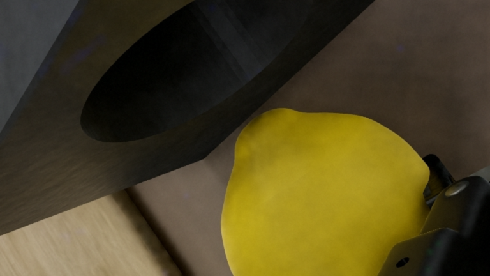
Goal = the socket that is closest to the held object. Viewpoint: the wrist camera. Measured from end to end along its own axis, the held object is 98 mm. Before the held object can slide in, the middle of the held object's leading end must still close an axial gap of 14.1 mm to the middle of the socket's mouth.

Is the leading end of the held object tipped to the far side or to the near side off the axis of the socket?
Near side
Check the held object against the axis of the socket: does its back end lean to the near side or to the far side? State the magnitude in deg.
Far side, 14°
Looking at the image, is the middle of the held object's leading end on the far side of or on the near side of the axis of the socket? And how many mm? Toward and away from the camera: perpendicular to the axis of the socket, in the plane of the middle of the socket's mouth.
Far side, 16.8 mm
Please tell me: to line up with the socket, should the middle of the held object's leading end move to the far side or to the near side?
Near side
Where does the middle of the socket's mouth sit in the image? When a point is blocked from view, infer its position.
[205, 69]
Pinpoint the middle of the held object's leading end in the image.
[254, 117]
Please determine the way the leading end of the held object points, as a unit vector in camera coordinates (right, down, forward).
[-0.57, -0.82, -0.06]
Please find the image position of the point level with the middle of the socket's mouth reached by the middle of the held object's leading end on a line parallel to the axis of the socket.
[227, 78]
